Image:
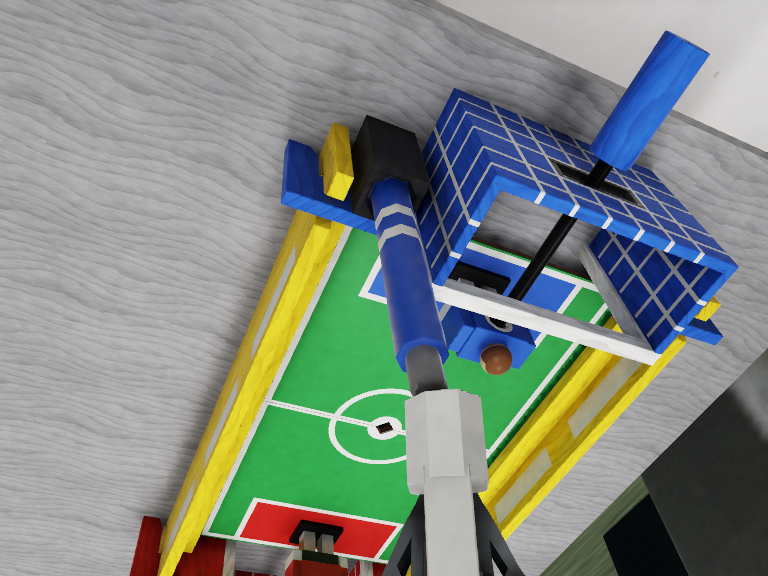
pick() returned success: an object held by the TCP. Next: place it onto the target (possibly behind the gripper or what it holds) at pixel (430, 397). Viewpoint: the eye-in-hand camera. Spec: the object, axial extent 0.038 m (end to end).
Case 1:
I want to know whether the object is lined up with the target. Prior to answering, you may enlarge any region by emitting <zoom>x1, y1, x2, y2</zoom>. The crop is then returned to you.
<zoom>330, 336, 570, 576</zoom>
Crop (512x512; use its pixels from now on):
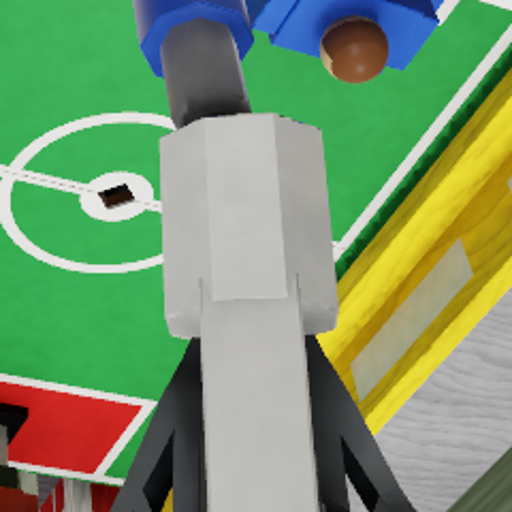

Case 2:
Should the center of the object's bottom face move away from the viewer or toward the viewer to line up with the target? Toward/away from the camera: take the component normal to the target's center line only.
Away

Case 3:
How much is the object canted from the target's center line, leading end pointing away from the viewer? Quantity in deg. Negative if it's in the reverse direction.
-20

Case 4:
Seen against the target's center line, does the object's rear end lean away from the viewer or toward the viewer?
Away

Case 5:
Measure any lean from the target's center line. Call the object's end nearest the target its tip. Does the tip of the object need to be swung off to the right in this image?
No.

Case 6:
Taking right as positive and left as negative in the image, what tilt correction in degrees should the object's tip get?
-8°

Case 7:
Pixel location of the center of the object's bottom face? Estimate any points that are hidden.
(240, 143)

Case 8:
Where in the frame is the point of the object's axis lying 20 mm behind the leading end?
(253, 346)

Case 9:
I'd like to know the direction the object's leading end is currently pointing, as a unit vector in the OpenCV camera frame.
[-0.01, -0.85, 0.52]

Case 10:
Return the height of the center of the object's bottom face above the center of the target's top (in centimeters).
0.36

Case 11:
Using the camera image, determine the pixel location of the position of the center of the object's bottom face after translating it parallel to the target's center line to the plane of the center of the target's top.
(235, 117)
